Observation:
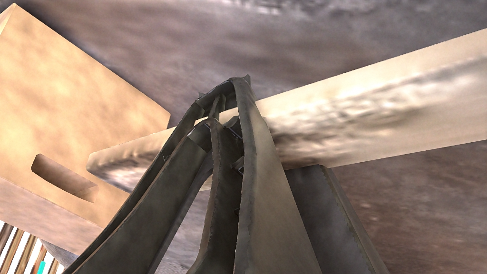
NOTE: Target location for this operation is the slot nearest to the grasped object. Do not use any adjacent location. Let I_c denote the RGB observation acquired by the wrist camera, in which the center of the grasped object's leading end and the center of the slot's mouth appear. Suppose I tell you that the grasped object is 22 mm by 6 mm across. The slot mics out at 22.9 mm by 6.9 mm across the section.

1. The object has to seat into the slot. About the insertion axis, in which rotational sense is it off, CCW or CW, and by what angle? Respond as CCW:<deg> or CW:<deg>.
CCW:3
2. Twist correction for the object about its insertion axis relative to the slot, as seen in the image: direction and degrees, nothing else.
clockwise 3°
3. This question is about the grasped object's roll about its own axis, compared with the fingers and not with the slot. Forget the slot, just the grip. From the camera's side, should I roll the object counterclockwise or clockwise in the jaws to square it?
clockwise
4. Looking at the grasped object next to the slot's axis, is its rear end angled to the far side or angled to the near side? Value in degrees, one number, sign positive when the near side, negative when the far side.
4
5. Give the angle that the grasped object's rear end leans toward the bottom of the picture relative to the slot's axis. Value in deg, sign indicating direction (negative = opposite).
3
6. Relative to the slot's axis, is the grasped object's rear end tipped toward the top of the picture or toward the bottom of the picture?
Down
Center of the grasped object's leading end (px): (121, 178)
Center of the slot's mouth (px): (66, 179)
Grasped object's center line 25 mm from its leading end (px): (178, 164)
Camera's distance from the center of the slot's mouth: 18.1 cm
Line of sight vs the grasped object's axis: 34 degrees
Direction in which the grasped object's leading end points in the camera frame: [-0.70, 0.18, 0.69]
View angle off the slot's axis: 33 degrees
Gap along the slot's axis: 26.1 mm
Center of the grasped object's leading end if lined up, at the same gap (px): (117, 160)
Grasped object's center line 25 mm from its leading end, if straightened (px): (182, 157)
